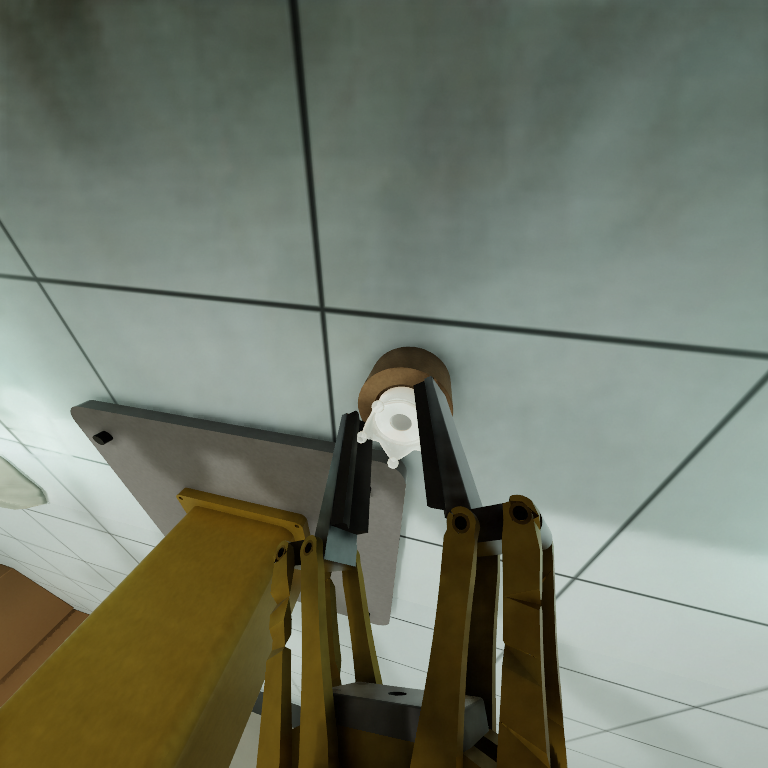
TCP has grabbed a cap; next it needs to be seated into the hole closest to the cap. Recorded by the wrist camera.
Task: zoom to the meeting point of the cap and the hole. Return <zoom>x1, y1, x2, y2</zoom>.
<zoom>350, 350, 470, 470</zoom>
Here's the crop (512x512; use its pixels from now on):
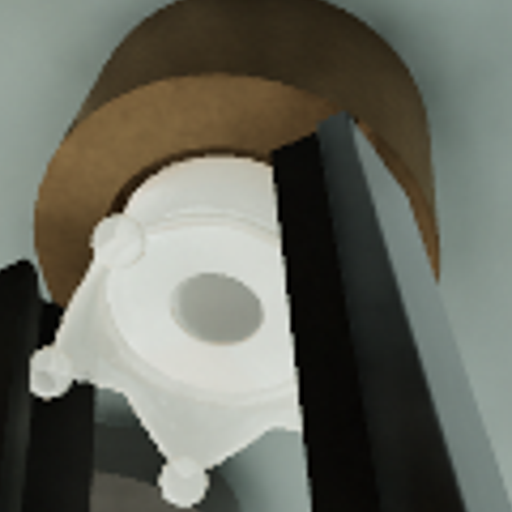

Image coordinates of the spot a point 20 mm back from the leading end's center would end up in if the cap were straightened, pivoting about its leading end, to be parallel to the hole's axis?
(212, 330)

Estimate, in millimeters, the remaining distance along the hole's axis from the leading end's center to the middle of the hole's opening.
2.9 mm

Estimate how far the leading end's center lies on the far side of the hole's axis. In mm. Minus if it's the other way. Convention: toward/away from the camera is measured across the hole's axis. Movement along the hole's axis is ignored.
-3.4

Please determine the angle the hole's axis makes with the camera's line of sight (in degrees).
36

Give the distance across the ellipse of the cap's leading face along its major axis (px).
230

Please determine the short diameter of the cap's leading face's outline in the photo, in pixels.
185

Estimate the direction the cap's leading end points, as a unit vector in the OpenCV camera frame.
[0.21, -0.48, 0.85]

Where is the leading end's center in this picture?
(229, 255)

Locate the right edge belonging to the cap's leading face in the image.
(342, 282)

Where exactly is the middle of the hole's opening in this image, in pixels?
(228, 261)

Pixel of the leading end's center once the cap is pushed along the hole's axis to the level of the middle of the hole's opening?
(231, 245)
